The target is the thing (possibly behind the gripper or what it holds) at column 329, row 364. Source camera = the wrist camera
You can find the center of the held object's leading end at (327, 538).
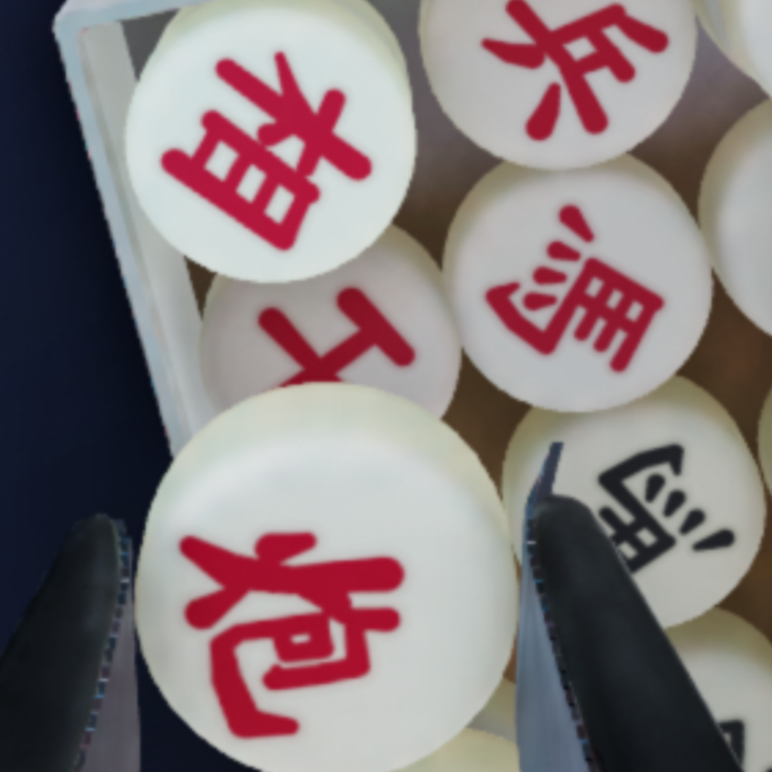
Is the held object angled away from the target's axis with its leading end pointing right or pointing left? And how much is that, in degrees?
0°
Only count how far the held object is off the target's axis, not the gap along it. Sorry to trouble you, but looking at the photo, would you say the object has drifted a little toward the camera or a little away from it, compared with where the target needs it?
toward
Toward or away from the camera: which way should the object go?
Away from the camera
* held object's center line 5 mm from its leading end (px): (326, 582)
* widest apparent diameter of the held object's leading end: 356 px
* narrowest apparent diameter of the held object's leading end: 322 px
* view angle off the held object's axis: 35°
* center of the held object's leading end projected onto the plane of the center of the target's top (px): (328, 306)
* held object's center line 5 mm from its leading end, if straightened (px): (327, 583)
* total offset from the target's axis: 6.2 mm
